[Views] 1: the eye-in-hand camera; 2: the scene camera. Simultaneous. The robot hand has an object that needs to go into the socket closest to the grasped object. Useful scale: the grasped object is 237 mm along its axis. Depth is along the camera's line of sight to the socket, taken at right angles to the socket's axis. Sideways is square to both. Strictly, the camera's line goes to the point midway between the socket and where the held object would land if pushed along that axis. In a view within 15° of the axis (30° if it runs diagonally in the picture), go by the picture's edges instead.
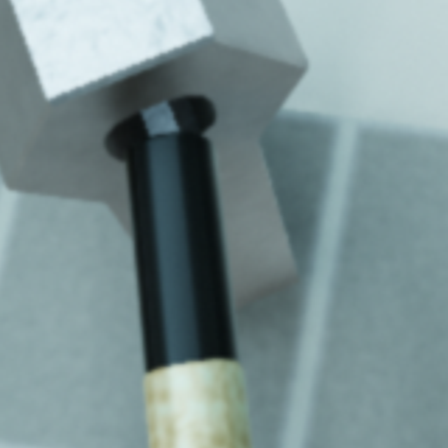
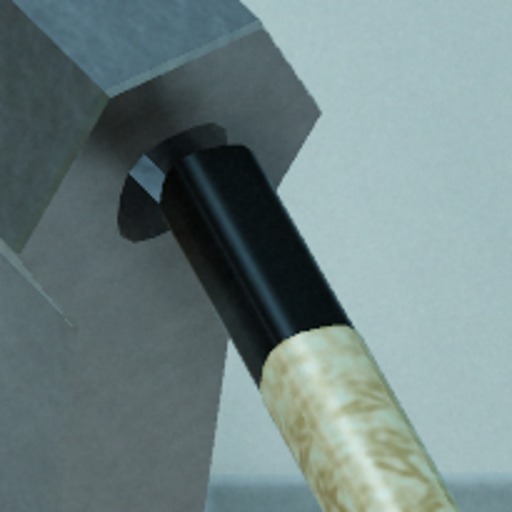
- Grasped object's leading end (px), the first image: (170, 145)
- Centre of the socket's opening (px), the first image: (161, 129)
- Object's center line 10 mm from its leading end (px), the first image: (182, 262)
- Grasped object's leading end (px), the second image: (204, 177)
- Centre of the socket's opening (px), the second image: (173, 182)
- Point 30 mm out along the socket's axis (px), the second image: (437, 443)
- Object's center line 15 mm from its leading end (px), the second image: (287, 325)
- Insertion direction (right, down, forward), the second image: [-0.59, -0.58, 0.57]
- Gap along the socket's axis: 2.9 mm
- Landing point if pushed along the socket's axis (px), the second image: (179, 152)
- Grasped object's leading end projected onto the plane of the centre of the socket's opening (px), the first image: (158, 115)

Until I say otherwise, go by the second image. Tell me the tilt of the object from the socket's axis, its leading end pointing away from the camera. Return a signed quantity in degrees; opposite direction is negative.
7.3

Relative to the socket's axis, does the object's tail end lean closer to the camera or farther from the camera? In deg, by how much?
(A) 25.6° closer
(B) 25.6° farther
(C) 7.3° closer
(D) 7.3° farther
C

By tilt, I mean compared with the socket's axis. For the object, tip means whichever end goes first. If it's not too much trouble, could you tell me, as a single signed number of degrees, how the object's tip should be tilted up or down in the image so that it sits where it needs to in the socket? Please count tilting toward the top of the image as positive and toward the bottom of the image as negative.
-12.6°

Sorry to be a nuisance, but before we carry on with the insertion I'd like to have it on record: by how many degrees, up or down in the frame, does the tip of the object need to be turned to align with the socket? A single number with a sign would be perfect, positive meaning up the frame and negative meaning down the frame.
-12.6°

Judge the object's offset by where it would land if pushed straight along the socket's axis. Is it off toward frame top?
Yes

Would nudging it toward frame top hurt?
Yes

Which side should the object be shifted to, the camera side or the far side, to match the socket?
The far side, 2.1 mm.

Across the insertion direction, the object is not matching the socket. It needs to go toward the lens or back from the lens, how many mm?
Back from the lens, 2.1 mm.
